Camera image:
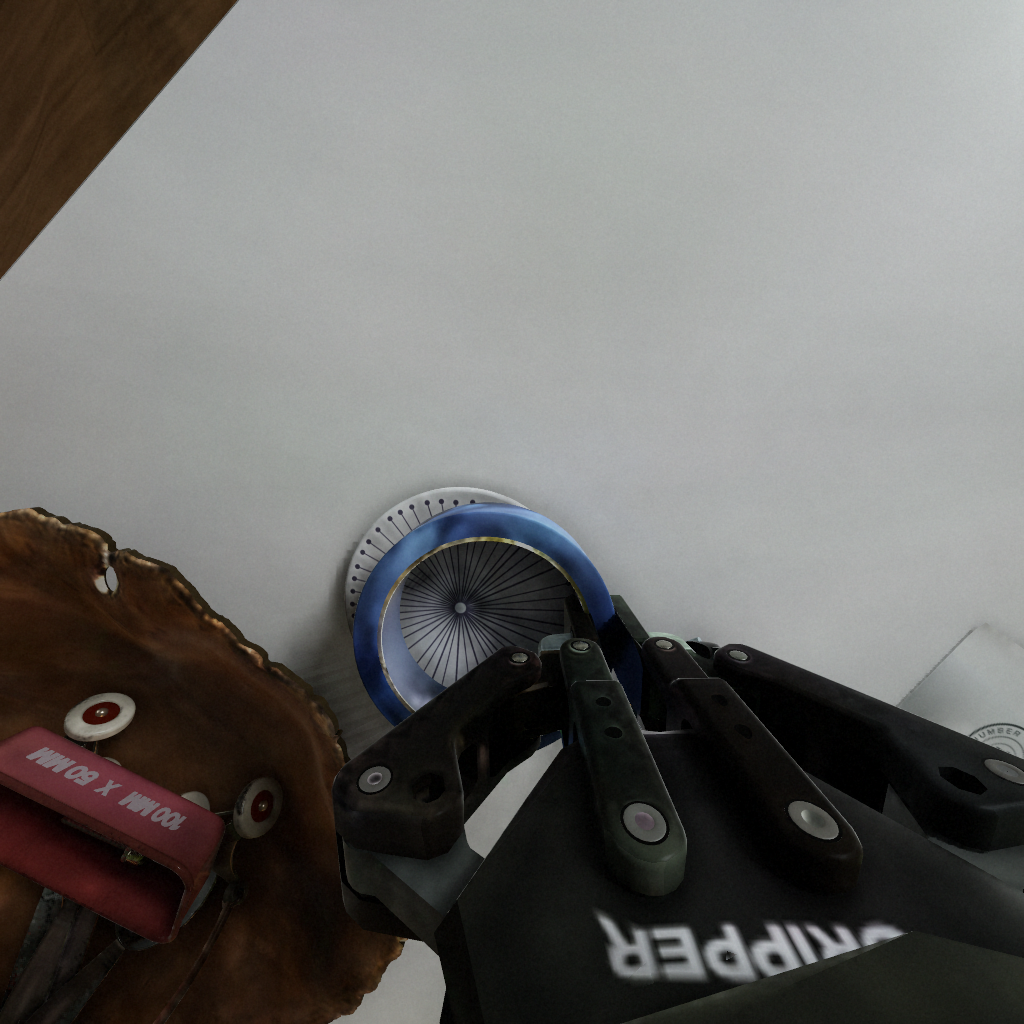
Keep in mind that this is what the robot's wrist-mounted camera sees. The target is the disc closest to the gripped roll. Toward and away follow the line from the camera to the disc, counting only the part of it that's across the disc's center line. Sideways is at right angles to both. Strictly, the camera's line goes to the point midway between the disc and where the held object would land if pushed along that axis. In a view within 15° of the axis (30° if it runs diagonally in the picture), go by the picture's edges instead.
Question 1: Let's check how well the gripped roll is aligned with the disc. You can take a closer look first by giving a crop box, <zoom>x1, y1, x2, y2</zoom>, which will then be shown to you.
<zoom>310, 320, 770, 780</zoom>
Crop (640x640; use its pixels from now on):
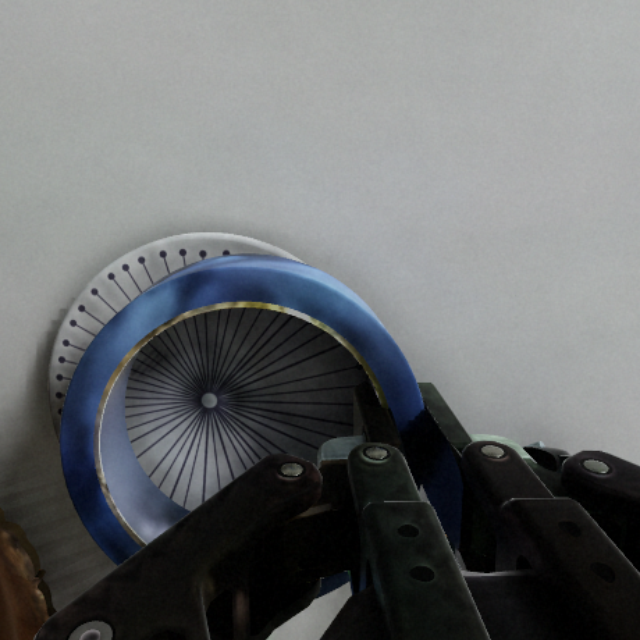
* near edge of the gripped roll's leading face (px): (310, 265)
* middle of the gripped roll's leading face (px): (248, 411)
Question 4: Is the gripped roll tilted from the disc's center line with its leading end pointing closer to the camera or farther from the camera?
farther
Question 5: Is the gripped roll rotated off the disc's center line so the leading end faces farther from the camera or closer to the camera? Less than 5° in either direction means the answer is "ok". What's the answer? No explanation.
ok
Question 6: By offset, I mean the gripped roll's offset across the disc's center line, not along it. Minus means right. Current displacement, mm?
-12.3 mm
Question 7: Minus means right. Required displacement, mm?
12.3 mm
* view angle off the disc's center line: 25°
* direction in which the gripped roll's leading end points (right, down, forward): [-0.01, -0.15, 0.99]
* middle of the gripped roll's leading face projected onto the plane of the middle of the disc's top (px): (250, 404)
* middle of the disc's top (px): (208, 401)
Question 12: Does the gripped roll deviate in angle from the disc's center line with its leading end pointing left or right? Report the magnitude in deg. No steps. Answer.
left, 4°
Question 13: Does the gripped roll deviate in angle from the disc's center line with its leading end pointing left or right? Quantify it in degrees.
left, 4°
